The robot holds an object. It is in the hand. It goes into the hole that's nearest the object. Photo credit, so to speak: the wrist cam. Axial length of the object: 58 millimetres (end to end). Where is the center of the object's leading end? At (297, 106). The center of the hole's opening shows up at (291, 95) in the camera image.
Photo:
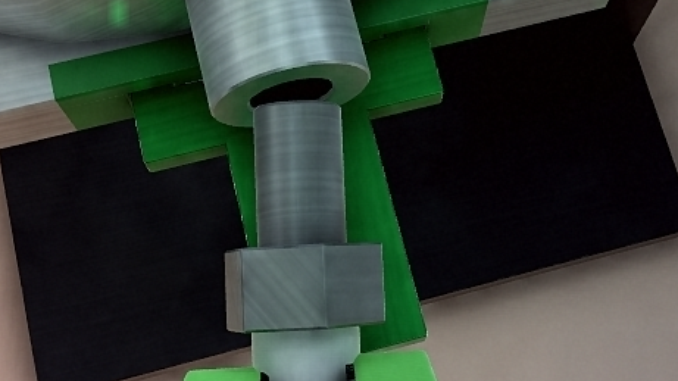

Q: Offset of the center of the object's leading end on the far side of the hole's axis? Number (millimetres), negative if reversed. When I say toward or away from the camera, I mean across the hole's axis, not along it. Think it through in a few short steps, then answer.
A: Leading end at (297, 106), hole at (291, 95)
Gap along the axis ≈ 4.3 mm
Pushed straight in, it lands at (288, 71)
Its miss has a component of 24.2 px to the near side
Scale that way ≈ 2.7 px/mm
Offset = 24.2 / 2.7 = 9.0 mm
So: -9.0
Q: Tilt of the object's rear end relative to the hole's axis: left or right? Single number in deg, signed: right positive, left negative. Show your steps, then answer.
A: Leading end at (297, 106)
20 mm back along its center line: (303, 282)
If it were straight, that would be at (339, 274)
The difference has a component of 36.6 px left
At about 9.06 px/mm, that's 36.6 / 9.06 = 4.0 mm
Its rear end leans asin(4.0 / 20) = 12° that way, so its leading end points right
So: -12
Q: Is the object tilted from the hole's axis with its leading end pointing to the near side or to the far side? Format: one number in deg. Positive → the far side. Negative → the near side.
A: -9
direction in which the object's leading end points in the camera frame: [-0.05, -0.99, 0.13]
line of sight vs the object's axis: 82°
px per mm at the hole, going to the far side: 2.5
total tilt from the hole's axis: 15°
